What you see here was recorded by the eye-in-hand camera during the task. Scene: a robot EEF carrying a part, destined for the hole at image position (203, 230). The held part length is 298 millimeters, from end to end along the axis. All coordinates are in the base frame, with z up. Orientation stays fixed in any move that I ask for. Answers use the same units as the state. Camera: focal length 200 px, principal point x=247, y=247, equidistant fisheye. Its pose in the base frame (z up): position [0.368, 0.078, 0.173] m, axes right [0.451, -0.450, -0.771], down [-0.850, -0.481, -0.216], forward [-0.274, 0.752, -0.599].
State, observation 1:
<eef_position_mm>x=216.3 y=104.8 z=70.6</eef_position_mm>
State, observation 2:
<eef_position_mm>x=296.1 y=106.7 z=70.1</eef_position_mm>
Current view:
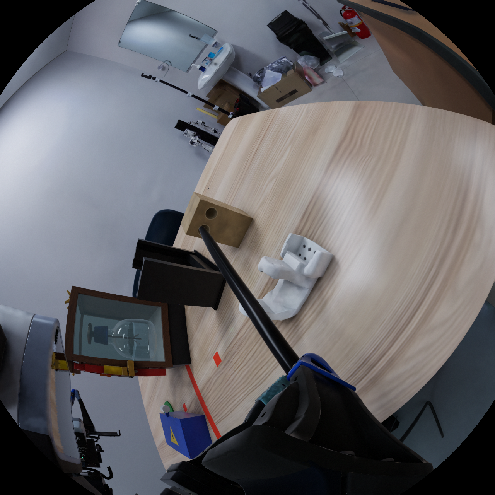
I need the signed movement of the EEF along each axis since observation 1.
x=79.8 y=1.9 z=-0.5

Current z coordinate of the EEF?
70.1 mm

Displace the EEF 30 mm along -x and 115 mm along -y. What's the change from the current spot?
x=-30.0 y=-115.0 z=0.0
